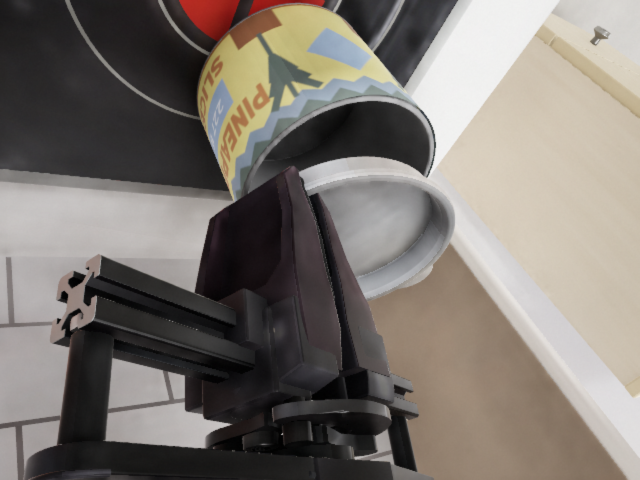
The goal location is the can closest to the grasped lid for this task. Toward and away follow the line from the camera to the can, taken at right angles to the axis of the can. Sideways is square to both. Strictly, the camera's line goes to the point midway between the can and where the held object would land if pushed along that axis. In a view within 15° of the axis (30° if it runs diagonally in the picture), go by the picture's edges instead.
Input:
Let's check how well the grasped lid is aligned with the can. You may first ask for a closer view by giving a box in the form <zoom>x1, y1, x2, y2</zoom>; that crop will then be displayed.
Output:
<zoom>180, 0, 540, 360</zoom>
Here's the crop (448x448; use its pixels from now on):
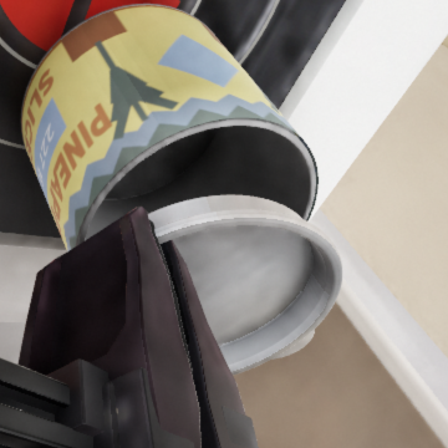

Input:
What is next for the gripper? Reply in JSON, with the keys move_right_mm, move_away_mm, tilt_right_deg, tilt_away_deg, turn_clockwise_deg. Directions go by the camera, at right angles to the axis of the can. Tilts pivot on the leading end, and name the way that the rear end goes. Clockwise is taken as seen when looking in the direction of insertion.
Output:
{"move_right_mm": 6.7, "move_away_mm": -5.3, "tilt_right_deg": 10, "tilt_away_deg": 1, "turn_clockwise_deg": 0}
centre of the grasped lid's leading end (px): (198, 283)
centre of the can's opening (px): (201, 232)
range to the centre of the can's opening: 15.4 cm
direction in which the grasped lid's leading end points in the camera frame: [-0.21, -0.79, 0.58]
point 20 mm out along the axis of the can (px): (237, 291)
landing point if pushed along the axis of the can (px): (184, 257)
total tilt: 10°
